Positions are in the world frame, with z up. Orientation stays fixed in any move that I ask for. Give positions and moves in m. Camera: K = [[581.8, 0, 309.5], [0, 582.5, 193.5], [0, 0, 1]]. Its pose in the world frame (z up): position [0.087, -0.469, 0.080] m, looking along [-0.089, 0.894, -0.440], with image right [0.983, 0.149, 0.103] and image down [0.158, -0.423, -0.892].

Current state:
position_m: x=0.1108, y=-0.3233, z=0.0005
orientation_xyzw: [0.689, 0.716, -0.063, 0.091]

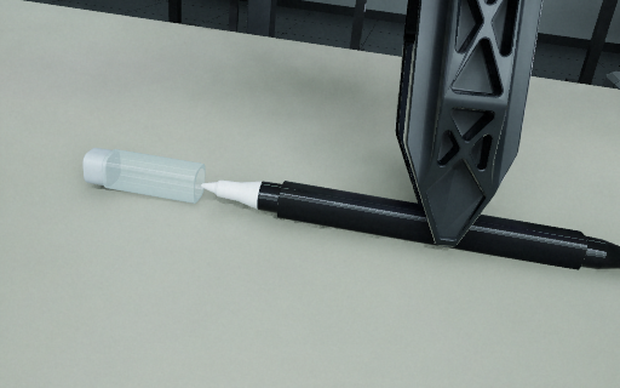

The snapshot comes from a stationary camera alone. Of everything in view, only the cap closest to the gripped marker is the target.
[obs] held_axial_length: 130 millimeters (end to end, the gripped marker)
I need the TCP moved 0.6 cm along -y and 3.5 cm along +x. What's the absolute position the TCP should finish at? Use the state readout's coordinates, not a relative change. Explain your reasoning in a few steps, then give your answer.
Now at x=0.1108, y=-0.3233, z=0.0005
Move by x=0.0350, y=-0.0060, z=0.0000
x: 0.1108 + 0.0350 = 0.1458
y: -0.3233 - 0.0060 = -0.3293
z: 0.0005 + 0.0000 = 0.0005
So: x=0.1458, y=-0.3293, z=0.0005
